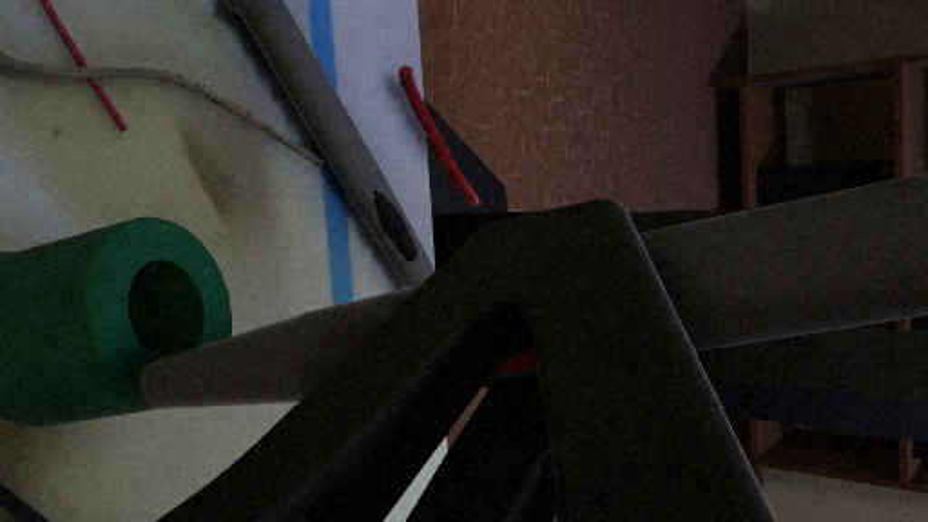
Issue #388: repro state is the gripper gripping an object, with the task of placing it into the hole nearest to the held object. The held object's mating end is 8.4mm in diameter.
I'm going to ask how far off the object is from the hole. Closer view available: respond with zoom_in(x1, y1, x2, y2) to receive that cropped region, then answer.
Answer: zoom_in(0, 42, 480, 522)
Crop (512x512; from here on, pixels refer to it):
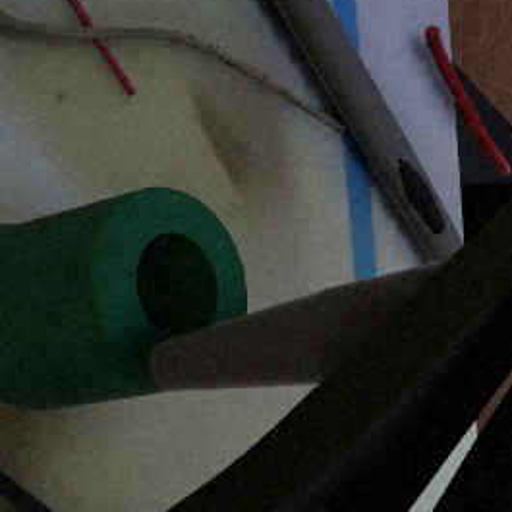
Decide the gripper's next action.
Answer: Tilt the object's back end 3° further from the camera, pivoting on its leading end. Move the object 9 mm toward the top of the picture and 10 mm further from the camera. Then guide it straight in.
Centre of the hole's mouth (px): (179, 285)
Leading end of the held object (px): (167, 366)
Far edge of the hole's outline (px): (216, 280)
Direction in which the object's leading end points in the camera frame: [-0.87, 0.19, 0.45]
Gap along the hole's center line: 6 mm
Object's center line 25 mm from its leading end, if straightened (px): (348, 335)
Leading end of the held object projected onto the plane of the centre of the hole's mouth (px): (129, 372)
